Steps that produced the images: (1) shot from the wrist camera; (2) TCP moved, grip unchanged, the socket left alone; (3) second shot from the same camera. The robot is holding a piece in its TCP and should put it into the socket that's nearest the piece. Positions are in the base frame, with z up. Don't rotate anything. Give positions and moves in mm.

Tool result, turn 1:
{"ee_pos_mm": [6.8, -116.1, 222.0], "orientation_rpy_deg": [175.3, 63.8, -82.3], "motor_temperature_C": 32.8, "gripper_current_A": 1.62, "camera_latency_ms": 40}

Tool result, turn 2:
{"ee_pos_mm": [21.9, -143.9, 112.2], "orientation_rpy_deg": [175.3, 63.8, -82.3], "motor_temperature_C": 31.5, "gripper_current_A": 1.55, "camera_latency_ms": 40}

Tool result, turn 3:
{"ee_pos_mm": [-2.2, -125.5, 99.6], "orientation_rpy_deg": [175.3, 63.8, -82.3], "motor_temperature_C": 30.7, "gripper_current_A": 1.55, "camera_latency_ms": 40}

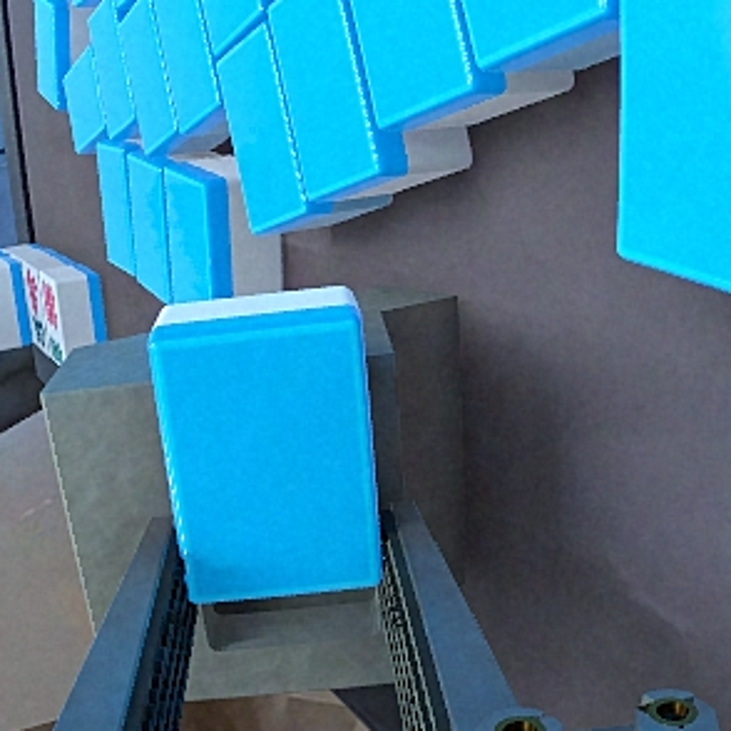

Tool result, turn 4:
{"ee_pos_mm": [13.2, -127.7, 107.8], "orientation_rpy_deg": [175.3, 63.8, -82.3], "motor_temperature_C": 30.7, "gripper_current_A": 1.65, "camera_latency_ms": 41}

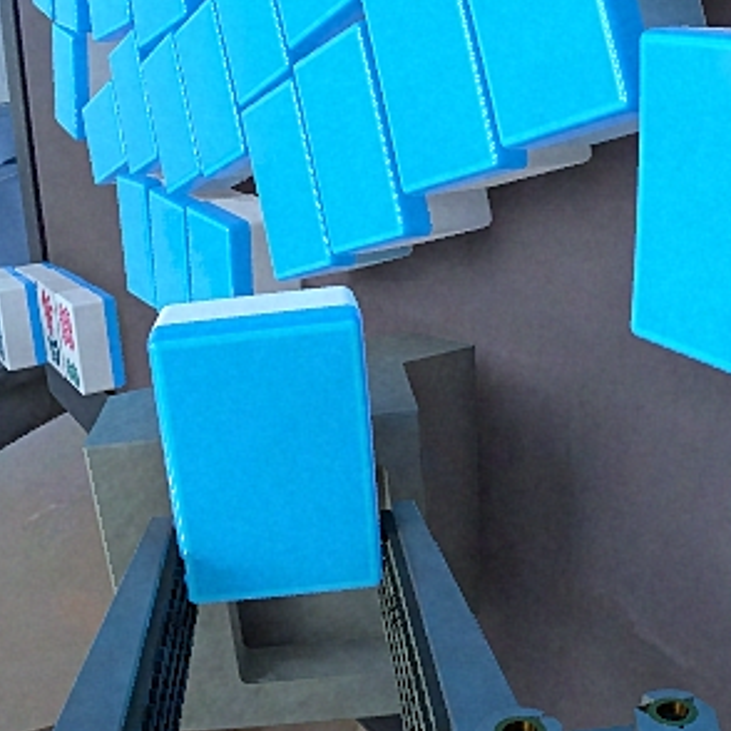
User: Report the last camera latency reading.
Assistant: 41 ms

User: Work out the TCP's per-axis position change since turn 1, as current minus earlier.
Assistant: [6.4, -11.6, -114.2]

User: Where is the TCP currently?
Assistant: [13.2, -127.7, 107.8]
